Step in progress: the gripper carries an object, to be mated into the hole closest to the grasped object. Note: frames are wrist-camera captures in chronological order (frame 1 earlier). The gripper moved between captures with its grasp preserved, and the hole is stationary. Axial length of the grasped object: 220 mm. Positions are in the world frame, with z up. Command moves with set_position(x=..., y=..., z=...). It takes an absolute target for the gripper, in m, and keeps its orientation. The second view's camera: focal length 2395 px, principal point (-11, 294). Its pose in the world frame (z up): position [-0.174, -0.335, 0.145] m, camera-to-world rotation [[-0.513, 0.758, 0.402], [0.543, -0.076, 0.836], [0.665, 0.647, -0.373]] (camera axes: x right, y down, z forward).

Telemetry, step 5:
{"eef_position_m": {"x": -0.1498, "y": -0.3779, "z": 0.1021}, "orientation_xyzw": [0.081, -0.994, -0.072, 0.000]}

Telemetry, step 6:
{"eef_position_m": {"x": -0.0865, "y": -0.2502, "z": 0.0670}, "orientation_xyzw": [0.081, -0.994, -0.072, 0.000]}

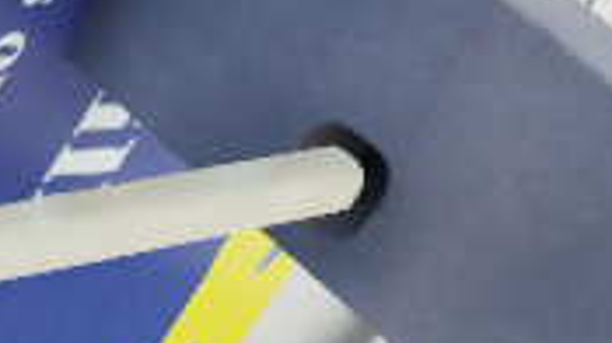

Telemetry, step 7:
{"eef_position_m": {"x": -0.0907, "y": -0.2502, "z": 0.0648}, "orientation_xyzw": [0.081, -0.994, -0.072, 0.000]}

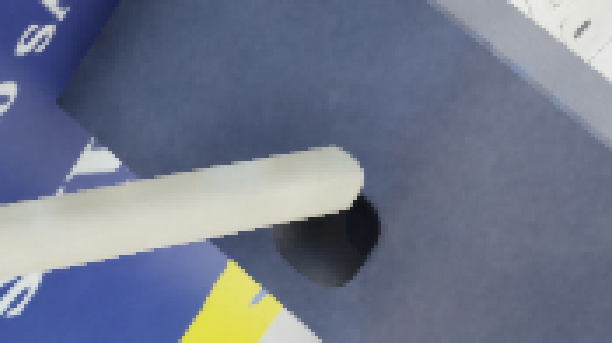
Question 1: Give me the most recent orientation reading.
[0.081, -0.994, -0.072, 0.000]
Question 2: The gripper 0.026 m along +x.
set_position(x=-0.0647, y=-0.2502, z=0.0648)
